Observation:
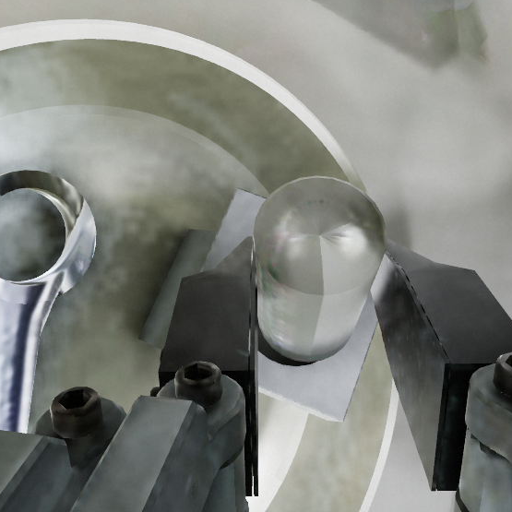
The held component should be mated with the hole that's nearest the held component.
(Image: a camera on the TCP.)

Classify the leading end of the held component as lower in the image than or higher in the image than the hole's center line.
Lower
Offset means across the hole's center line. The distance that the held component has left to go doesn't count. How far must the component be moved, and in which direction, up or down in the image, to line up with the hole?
1.0 mm up
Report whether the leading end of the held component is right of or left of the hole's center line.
Right
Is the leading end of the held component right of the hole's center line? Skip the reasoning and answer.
Yes
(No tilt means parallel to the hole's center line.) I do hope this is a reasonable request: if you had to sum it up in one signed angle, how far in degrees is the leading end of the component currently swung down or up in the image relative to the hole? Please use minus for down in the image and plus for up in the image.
-10°
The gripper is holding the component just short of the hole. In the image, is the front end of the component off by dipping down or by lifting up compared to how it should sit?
down
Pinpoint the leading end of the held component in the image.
(306, 315)
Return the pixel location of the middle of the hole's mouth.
(294, 312)
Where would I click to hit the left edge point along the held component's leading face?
(257, 315)
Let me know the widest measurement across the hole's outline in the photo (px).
106 px
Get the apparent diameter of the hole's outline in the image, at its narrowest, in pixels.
103 px
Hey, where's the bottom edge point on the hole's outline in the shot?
(296, 366)
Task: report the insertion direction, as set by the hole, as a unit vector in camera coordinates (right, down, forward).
[0.04, 0.28, 0.96]
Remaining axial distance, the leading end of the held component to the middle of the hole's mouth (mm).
Hard to tell from nearly end-on: about 0 to 14 mm. A side view would settle it.
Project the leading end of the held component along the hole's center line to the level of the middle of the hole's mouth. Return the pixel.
(305, 316)
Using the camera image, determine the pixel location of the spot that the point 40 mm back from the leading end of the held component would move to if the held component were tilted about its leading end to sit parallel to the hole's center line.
(318, 281)
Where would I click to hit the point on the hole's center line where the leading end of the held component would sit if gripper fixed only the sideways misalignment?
(295, 311)
